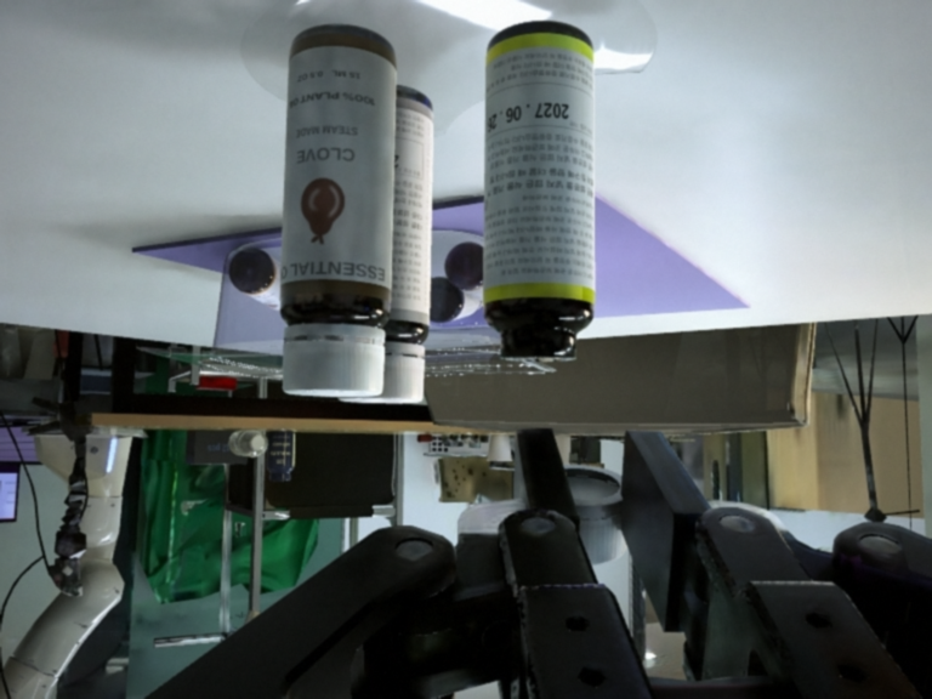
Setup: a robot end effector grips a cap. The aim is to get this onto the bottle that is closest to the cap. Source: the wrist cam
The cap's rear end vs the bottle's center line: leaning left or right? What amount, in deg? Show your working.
Leading end at (580, 483)
10 mm back along its center line: (578, 526)
If it were straight, that would be at (580, 531)
The difference has a component of 1.9 px left
At about 4.78 px/mm, that's 1.9 / 4.78 = 0.4 mm
Its rear end leans asin(0.4 / 10) = 2° that way, so its leading end points right
Answer: Left, 2°
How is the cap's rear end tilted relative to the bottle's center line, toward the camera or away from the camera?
Away
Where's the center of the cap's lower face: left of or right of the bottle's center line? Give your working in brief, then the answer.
Leading end at (580, 483), bottle at (538, 358)
Gap along the axis ≈ 26.1 mm
Pushed straight on, it lands at (580, 359)
Its miss has a component of 41.9 px right
Scale that way ≈ 4.73 px/mm
Offset = 41.9 / 4.73 = 8.9 mm
Answer: Right
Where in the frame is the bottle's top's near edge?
(537, 354)
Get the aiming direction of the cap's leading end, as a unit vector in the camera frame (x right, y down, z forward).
[0.01, -0.97, -0.24]
